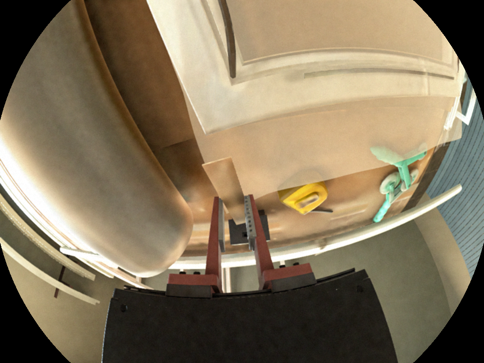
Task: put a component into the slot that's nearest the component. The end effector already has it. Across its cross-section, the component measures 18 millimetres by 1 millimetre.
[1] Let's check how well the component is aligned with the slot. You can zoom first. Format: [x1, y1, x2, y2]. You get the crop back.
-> [190, 180, 290, 280]
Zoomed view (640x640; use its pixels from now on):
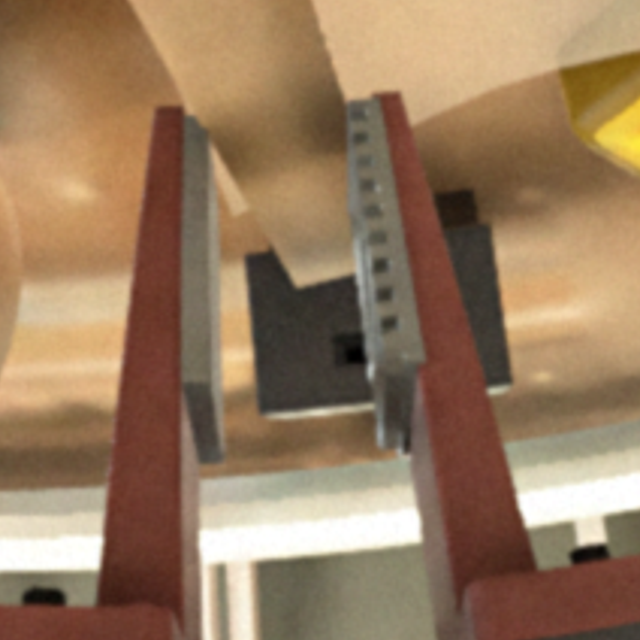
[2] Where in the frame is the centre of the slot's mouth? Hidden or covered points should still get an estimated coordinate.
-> [391, 344]
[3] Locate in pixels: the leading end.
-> [347, 272]
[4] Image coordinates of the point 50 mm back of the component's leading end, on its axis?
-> [287, 142]
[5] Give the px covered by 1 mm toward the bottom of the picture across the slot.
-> 5.1
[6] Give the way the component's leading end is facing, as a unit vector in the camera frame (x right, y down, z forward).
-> [0.17, 0.55, 0.82]
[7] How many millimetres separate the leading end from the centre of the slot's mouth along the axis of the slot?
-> Hard to tell when looking along the axis: about 14 to 36 mm. A look from the side would settle it.
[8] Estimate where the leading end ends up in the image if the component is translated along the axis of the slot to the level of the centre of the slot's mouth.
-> [359, 293]
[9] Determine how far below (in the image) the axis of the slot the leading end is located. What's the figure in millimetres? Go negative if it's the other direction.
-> -10
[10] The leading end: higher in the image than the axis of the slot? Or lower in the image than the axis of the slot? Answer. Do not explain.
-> higher
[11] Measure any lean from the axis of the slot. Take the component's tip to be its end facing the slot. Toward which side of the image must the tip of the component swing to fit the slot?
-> Left
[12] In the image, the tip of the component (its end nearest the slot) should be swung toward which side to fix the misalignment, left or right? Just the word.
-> left
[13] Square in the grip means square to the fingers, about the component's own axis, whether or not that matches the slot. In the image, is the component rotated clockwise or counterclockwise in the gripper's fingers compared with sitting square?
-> counterclockwise
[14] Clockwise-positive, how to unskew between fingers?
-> +7°
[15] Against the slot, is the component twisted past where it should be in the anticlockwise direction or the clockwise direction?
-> anticlockwise
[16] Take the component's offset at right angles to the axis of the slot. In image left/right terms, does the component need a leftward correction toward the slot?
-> No
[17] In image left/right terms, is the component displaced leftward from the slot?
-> Yes
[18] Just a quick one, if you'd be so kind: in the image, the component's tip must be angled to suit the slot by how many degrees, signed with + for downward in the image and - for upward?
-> -12°
